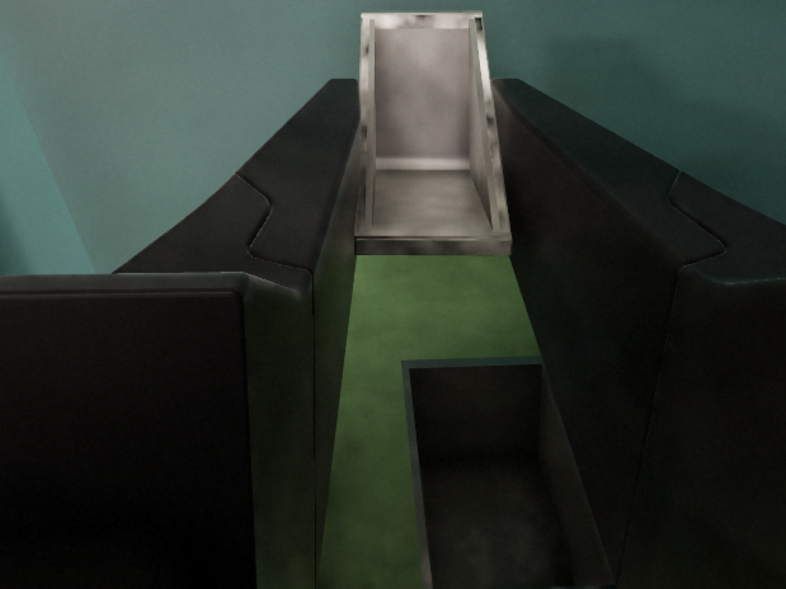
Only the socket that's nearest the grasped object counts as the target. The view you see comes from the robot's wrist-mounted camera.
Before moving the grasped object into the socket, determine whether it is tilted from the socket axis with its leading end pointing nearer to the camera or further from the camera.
nearer

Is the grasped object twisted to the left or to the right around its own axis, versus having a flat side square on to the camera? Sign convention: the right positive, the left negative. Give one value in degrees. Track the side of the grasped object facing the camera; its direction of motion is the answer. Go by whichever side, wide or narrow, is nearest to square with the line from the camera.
3

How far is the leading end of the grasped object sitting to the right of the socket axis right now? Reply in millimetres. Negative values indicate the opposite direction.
-9.3

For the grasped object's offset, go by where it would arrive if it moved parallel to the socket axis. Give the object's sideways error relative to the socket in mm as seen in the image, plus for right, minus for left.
-9.3 mm

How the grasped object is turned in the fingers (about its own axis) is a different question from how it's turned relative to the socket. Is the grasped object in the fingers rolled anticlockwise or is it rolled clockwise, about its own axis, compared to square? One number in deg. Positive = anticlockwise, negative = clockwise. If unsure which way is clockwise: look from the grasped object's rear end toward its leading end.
-4

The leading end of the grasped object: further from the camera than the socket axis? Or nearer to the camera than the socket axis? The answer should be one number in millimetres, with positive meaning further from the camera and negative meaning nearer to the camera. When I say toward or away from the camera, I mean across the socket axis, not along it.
15.0

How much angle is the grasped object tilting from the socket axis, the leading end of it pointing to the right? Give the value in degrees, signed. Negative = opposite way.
1

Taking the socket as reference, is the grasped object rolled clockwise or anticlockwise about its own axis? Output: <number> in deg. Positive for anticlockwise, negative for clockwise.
-3
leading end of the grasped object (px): x=426, y=216
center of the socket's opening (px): x=496, y=459
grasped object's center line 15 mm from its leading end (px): x=426, y=107
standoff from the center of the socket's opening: 24.1 mm
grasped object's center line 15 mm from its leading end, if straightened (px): x=426, y=114
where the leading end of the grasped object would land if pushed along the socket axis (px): x=426, y=367
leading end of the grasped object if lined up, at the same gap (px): x=500, y=288
